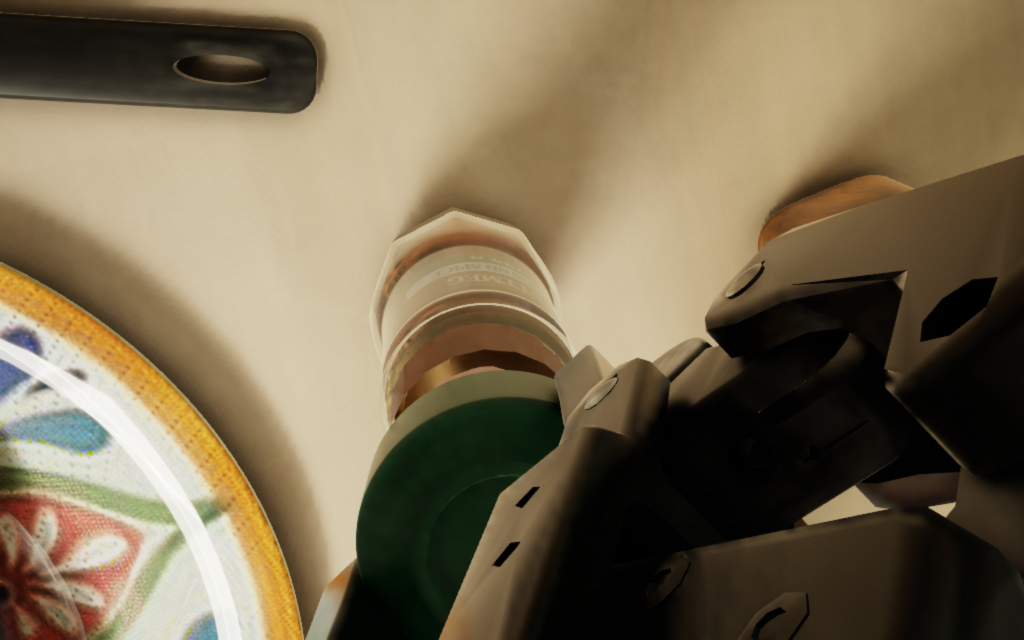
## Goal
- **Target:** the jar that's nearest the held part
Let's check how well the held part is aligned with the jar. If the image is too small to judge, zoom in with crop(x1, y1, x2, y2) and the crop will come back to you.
crop(320, 190, 770, 640)
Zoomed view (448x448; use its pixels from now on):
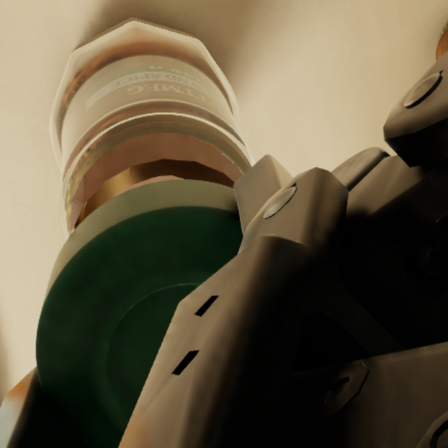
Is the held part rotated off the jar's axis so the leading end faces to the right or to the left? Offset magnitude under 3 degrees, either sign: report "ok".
ok
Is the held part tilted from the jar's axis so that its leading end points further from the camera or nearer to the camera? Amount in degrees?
further, 2 degrees
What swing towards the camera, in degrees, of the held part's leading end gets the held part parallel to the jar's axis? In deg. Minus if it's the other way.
2
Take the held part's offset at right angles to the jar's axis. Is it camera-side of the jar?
Yes.
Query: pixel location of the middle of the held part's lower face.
[181, 307]
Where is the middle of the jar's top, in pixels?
[167, 256]
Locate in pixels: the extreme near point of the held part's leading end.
[157, 180]
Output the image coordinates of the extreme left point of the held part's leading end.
[48, 332]
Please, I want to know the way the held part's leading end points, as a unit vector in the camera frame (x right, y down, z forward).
[-0.06, -0.24, 0.97]
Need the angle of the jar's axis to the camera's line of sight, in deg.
22 degrees
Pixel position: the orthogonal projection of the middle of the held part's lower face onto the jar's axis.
[182, 339]
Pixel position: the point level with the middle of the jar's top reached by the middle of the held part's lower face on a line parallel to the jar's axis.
[166, 229]
